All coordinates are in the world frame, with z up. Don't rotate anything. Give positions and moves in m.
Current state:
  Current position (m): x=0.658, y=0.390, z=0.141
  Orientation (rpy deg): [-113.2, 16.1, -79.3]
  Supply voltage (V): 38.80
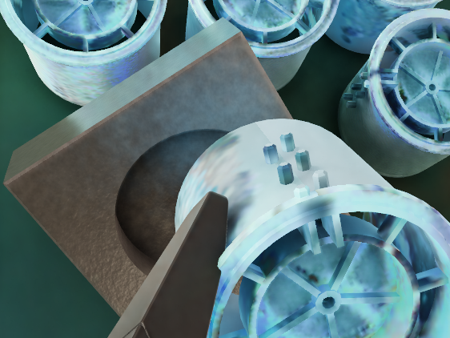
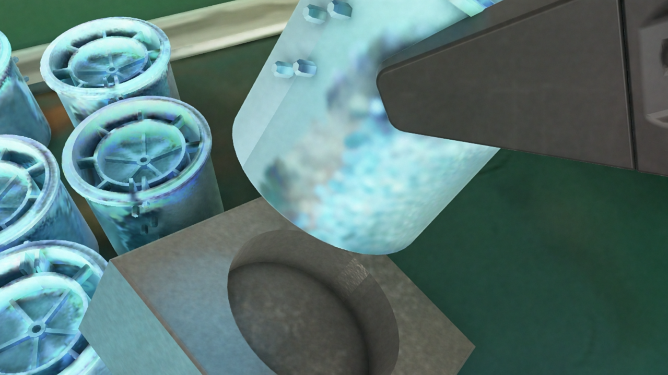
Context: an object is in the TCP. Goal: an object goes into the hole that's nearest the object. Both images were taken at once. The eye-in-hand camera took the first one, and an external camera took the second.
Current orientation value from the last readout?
[-113.2, 16.1, -79.3]
